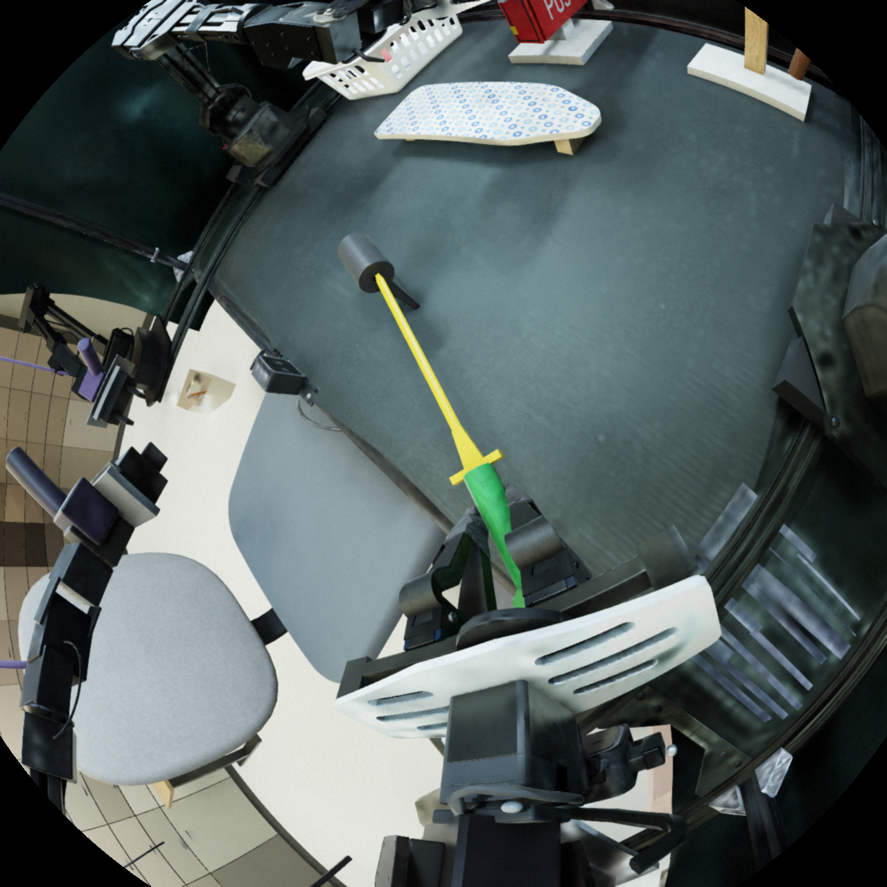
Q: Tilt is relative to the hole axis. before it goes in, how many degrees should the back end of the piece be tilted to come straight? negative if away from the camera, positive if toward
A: +2°
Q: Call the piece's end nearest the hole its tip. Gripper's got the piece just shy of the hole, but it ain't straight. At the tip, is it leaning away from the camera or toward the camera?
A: Toward
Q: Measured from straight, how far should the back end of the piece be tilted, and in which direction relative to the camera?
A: 2°, toward the camera
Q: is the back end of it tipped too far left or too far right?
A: left
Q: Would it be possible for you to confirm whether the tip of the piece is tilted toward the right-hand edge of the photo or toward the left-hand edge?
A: It is tilted toward the right-hand edge.
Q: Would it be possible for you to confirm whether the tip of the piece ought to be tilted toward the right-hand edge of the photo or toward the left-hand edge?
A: It ought to be tilted toward the left-hand edge.
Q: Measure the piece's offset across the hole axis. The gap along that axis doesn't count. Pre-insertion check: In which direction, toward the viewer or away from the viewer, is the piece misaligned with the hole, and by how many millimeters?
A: Toward the viewer, 6.5 mm
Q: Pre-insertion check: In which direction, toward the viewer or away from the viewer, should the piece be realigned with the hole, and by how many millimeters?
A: Away from the viewer, 6.5 mm
